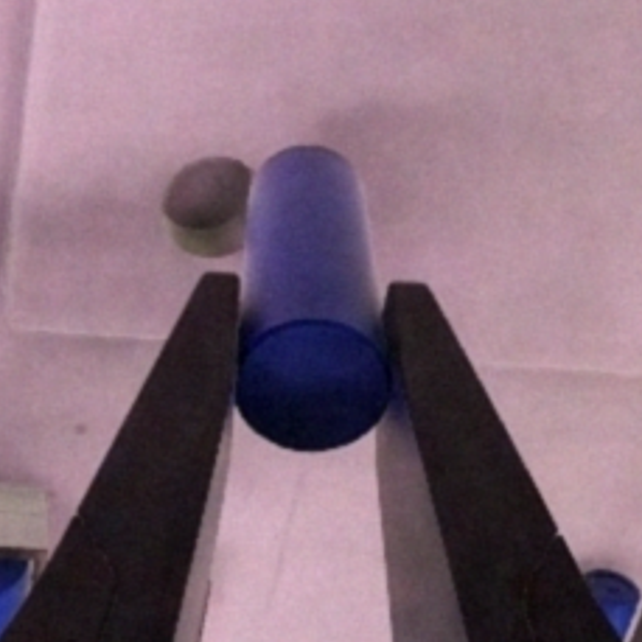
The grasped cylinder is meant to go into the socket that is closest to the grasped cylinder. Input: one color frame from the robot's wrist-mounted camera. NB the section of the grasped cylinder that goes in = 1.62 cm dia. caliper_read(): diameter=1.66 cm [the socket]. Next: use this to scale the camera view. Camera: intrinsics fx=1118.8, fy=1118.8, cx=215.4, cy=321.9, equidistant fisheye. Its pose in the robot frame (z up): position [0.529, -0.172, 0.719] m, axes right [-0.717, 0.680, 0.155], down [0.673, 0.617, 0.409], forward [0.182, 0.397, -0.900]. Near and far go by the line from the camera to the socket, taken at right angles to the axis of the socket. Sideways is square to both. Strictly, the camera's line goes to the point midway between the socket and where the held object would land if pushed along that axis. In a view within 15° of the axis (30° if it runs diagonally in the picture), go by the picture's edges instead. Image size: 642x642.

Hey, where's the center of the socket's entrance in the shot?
(214, 207)

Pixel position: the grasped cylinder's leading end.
(307, 197)

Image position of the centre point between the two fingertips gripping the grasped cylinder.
(297, 302)

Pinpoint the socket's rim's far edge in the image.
(241, 249)

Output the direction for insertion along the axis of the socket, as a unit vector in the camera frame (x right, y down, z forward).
[-0.15, -0.41, 0.90]

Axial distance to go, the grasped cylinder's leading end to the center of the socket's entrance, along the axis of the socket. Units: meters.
0.0200 m

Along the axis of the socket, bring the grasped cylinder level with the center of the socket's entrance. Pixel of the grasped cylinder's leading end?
(277, 158)

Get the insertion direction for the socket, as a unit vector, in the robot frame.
[0.00, 0.00, -1.00]

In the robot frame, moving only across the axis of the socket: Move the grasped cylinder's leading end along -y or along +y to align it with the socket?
-y

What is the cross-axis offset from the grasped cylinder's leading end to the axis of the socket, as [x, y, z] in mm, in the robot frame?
[12.5, -1.3, 0.0]

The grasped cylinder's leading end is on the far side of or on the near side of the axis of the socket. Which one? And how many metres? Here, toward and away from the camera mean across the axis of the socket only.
0.0016 m to the near side

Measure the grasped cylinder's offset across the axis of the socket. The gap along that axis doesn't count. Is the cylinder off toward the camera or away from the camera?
toward the camera

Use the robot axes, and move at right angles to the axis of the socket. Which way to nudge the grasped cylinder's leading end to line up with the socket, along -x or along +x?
+x

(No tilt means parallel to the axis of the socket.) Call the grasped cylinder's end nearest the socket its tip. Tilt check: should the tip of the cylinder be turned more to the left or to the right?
left
